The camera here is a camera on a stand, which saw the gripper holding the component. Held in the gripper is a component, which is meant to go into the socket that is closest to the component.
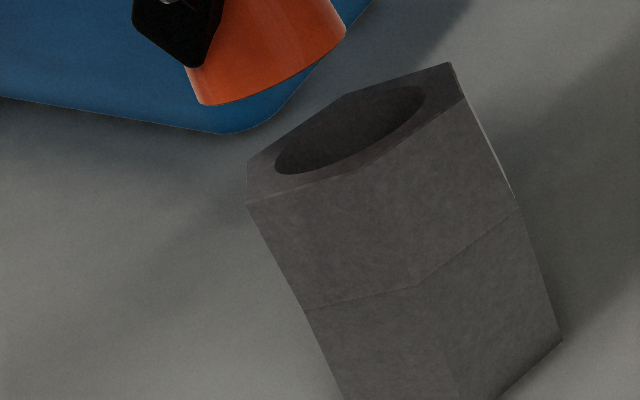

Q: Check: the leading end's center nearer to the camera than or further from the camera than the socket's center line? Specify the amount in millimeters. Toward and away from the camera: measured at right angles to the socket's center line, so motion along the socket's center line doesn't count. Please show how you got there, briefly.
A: Leading end at (272, 64), socket at (349, 129)
Gap along the axis ≈ 20.8 mm
Pushed straight in, it lands at (309, 135)
Its miss has a component of 13.0 px further from the camera
Scale that way ≈ 1.07 px/mm
Offset = 13.0 / 1.07 = 12.1 mm
Answer: further, 12.1 mm
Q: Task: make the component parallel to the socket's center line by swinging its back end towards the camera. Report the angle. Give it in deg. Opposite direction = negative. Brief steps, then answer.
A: Leading end at (272, 64)
10 mm back along its center line: (254, 29)
If it were straight, that would be at (253, 29)
The difference has a component of 0.2 px nearer to the camera
At about 0.79 px/mm, that's 0.2 / 0.79 = 0.3 mm
Its back end leans asin(0.3 / 10) = 2° that way, so its leading end points further from the camera
Answer: -2
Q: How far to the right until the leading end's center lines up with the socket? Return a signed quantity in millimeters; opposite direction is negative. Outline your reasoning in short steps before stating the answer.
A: Leading end at (272, 64), socket at (349, 129)
Gap along the axis ≈ 20.8 mm
Pushed straight in, it lands at (309, 135)
Its miss has a component of 38.3 px to the left
Scale that way ≈ 4.01 px/mm
Offset = 38.3 / 4.01 = 9.6 mm
Answer: 9.6
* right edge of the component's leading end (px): (345, 27)
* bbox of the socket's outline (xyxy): [274, 86, 426, 174]
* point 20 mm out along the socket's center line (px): (313, 58)
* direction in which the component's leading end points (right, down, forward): [0.43, 0.84, 0.32]
